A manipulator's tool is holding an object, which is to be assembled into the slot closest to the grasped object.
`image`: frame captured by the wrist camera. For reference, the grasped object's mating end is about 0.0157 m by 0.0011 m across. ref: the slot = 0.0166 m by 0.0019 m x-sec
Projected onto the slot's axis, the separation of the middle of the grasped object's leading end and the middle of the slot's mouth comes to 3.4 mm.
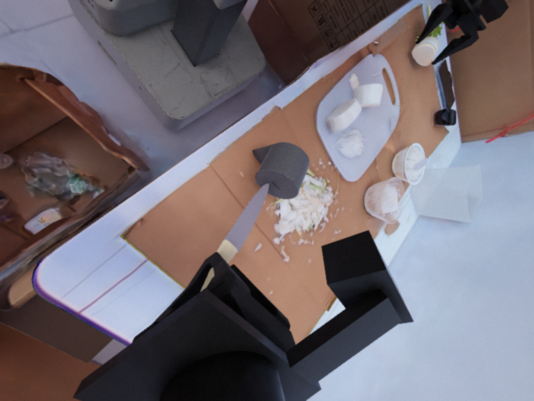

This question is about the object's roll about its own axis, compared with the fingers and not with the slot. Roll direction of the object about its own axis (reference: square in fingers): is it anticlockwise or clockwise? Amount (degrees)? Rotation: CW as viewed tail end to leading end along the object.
Hard to tell from this view: somewhere between 12° clockwise and 27° anticlockwise. I'd look again from closer, or from another side.

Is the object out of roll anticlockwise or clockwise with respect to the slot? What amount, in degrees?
Unclear from this view: probably between 15° clockwise and 25° anticlockwise. I'd look again from closer, or from another side.

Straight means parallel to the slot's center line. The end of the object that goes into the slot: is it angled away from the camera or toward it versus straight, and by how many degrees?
Away from the camera, 12°

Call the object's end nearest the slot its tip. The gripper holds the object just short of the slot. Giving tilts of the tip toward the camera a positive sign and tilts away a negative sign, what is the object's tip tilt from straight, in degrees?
-12°

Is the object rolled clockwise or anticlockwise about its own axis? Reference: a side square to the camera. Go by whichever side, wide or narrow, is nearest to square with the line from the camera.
Clockwise

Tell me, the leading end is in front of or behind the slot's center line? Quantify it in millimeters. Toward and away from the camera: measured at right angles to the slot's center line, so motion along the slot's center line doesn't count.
Hard to tell from this view: somewhere between 11 mm in front and 1 mm behind. A closer look or another angle would help.

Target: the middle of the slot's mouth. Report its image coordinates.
[276, 185]

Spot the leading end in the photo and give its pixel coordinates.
[268, 183]

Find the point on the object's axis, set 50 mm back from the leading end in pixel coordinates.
[252, 210]

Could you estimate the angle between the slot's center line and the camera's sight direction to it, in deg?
59°

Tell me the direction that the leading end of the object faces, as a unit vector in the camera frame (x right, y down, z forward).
[0.39, -0.69, 0.62]

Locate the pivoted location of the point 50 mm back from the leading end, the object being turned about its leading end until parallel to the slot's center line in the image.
[253, 214]

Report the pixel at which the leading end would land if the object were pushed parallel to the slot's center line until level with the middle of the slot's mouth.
[269, 181]
